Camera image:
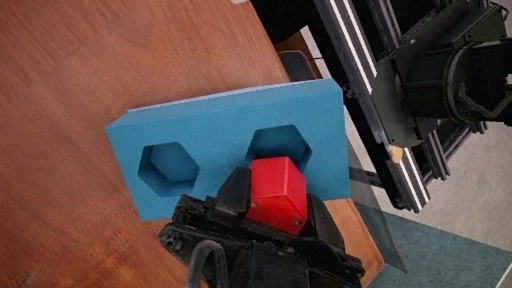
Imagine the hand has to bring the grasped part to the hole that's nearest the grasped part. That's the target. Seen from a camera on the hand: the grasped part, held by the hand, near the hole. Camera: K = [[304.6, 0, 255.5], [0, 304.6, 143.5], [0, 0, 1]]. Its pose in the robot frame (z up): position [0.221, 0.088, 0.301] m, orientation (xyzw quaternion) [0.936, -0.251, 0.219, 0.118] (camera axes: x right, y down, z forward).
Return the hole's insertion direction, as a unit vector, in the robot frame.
[0.58, 0.00, -0.82]
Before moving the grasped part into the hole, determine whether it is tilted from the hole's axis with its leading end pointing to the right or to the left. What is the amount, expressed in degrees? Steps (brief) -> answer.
Leading end at (274, 182)
30 mm back along its center line: (271, 212)
If it were straight, that would be at (273, 208)
The difference has a component of 2.2 px to the left
At about 1.7 px/mm, that's 2.2 / 1.7 = 1.3 mm
Its rear end leans asin(1.3 / 30) = 2° that way, so its leading end points to the right
Final answer: Right, 2 deg
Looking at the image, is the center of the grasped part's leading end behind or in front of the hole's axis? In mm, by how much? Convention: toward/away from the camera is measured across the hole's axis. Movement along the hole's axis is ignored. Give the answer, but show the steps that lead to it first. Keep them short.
Leading end at (274, 182), hole at (278, 155)
Gap along the axis ≈ 4.8 mm
Pushed straight in, it lands at (274, 178)
Its miss has a component of 23.1 px away from the viewer
Scale that way ≈ 1.31 px/mm
Offset = 23.1 / 1.31 = 17.6 mm
Final answer: Behind, 17.6 mm
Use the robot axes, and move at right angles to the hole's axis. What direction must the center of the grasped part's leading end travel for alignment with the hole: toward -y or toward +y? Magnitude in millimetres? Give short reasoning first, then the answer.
Move to the right ≈ 2.8 mm, along [0.75, -0.40, 0.53]
Move away from the viewer ≈ -17.6 mm, along [-0.33, -0.91, -0.23]
y: 2.8 × -0.4 + -17.6 × -0.91 = 14.9 mm
Final answer: +y, 14.9 mm
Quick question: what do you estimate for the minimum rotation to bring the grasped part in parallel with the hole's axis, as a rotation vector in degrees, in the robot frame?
[-4, 5, -3]
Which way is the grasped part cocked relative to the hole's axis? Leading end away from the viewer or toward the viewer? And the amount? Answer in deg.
Toward, 6 deg
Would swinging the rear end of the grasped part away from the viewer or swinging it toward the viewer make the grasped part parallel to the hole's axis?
Toward
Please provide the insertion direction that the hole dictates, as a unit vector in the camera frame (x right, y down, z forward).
[0.07, -0.39, 0.92]
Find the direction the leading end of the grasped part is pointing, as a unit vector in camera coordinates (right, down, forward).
[0.11, -0.48, 0.87]
